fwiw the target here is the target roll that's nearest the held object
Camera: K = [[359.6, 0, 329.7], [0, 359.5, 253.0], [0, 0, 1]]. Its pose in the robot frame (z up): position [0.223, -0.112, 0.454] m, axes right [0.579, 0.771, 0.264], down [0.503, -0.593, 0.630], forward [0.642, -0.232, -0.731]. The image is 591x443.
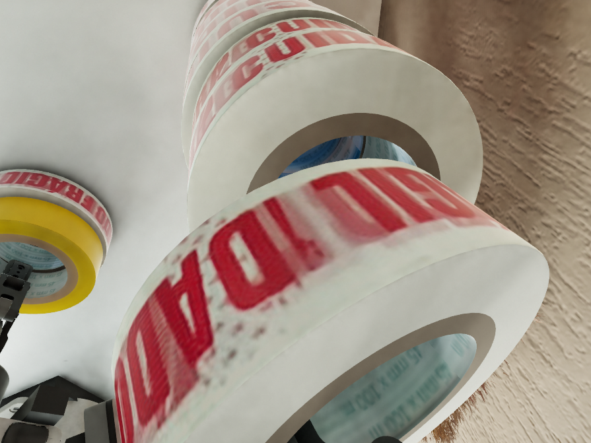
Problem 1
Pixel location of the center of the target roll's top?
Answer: (346, 216)
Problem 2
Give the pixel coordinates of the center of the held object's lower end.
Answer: (317, 322)
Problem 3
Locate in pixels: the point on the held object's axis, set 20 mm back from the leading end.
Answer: (343, 362)
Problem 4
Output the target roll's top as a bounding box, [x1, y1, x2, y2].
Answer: [186, 47, 483, 317]
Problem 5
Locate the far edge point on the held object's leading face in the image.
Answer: (349, 382)
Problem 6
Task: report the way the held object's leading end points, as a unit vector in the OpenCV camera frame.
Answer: [-0.49, -0.60, 0.63]
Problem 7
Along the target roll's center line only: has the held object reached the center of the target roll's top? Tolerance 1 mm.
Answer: No
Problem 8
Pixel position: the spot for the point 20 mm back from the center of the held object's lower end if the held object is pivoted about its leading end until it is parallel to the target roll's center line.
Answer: (331, 366)
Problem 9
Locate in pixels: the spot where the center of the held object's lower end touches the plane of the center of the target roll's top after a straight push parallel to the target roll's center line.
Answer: (296, 252)
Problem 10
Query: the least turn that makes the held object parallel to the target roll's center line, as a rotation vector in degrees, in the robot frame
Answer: [10, -11, 0]
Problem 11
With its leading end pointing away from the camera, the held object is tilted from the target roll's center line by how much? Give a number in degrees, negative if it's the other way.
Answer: -7
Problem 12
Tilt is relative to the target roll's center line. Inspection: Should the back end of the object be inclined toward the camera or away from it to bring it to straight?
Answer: The back end should be inclined 7° toward the camera.
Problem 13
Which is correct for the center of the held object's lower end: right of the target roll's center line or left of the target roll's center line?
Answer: Left
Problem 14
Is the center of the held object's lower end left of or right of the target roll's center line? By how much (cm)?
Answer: 2.9 cm left
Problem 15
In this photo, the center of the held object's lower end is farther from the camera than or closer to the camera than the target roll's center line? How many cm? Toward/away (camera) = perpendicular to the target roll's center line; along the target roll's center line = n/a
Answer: 0.9 cm farther
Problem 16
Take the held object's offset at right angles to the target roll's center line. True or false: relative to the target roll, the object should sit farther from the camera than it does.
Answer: False
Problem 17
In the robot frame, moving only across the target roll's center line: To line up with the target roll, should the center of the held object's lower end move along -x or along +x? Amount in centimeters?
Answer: 0.2 cm +x
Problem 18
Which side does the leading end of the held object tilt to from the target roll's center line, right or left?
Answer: Left
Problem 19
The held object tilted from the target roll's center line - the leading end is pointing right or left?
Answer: Left
